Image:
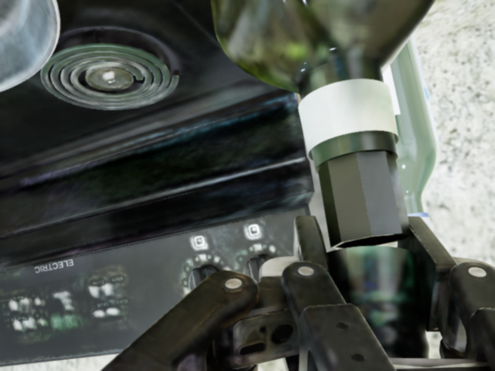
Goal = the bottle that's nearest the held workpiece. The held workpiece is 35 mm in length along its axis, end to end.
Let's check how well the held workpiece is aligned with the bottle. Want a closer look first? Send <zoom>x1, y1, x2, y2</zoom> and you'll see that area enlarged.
<zoom>270, 170, 450, 350</zoom>
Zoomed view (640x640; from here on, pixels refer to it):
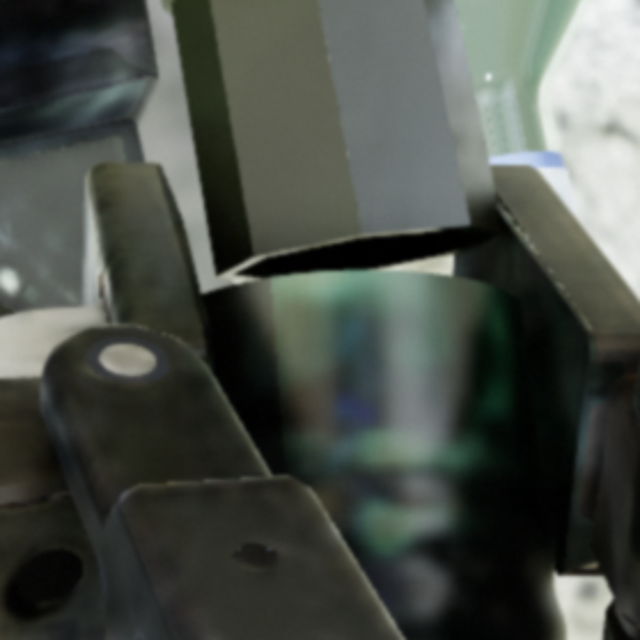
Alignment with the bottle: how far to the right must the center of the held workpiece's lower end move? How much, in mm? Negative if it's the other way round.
2.6
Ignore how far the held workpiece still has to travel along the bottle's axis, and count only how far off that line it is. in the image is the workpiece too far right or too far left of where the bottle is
too far left
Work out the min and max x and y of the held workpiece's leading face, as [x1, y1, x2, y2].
[164, 269, 521, 363]
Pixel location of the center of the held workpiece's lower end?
(339, 320)
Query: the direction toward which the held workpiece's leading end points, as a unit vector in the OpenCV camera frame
[0.02, -0.91, 0.41]
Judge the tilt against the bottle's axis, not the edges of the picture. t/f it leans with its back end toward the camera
true
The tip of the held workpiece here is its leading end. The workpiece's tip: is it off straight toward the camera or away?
Away, by 10°.
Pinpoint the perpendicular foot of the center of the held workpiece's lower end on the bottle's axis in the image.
(369, 318)
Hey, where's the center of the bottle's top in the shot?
(357, 256)
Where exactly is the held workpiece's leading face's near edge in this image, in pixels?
(331, 270)
